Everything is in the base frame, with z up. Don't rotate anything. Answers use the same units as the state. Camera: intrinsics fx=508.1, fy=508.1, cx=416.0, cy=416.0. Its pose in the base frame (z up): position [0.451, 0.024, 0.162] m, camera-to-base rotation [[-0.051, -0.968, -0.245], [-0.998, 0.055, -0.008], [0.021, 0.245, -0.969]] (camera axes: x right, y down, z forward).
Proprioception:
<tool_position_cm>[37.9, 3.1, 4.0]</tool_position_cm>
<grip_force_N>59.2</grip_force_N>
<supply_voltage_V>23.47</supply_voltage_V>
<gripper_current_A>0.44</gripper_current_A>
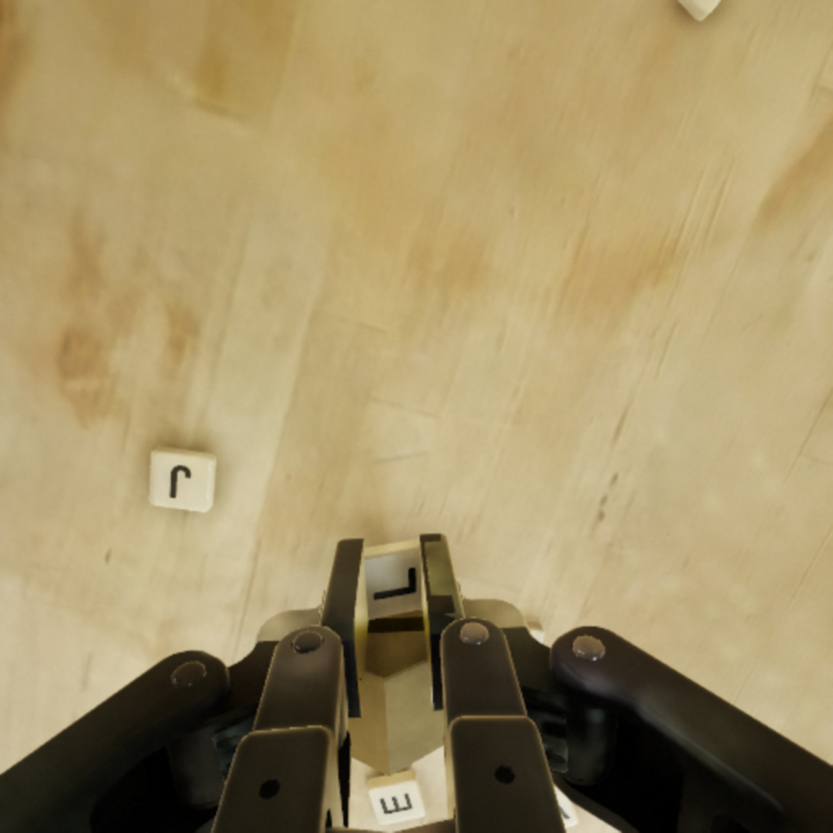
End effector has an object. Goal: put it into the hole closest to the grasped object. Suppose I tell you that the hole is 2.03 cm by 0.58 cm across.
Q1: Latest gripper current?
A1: 0.44 A
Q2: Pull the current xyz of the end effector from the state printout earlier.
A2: [37.9, 3.1, 4.0]
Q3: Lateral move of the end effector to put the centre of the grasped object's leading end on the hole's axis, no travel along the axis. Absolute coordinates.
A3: [37.9, 3.3, 4.4]
